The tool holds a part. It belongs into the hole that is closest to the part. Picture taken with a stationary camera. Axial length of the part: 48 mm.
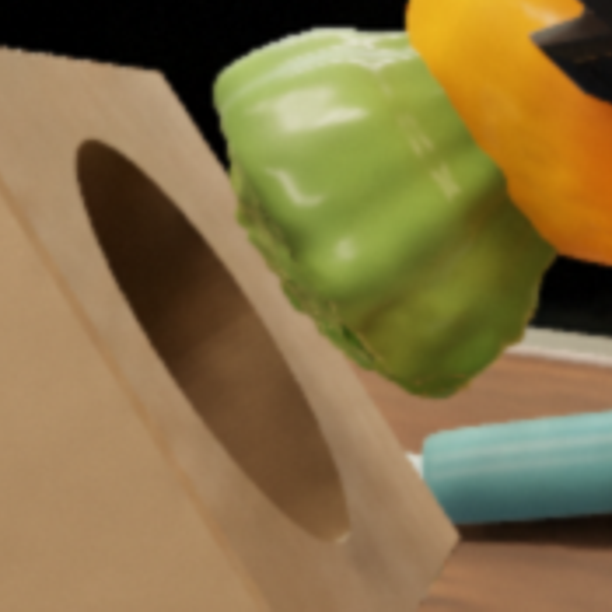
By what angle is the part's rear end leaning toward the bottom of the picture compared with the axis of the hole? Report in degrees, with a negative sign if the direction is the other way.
2
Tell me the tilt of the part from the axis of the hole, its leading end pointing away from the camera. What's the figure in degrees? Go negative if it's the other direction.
-2
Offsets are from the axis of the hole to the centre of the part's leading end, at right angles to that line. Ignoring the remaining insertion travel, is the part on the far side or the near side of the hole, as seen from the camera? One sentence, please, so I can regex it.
It is on the far side.
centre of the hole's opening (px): (216, 336)
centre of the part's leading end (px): (271, 266)
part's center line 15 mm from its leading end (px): (428, 171)
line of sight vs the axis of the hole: 77 degrees
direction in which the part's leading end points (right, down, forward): [-0.82, 0.53, 0.21]
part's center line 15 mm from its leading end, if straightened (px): (425, 166)
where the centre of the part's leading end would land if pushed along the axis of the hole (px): (210, 306)
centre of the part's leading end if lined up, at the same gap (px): (279, 295)
